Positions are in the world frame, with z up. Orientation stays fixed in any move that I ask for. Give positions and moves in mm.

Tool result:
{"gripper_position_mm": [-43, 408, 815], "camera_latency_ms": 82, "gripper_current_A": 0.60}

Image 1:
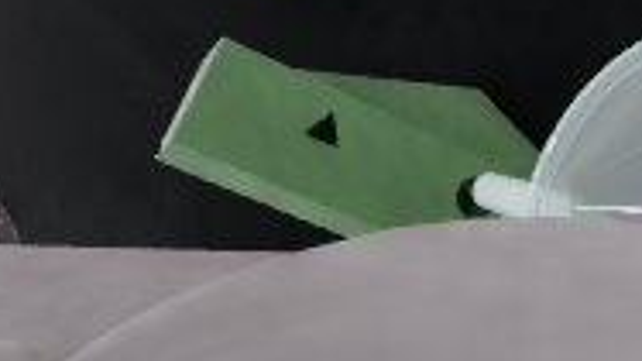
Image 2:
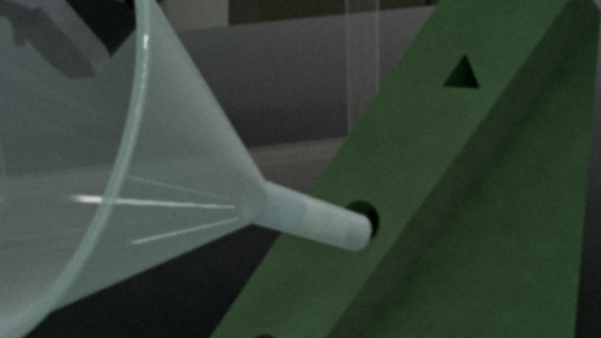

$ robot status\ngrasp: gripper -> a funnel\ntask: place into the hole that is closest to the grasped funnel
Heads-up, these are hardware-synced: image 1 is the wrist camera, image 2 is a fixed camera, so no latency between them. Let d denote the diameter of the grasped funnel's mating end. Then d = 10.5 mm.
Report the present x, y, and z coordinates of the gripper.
[-43, 408, 815]
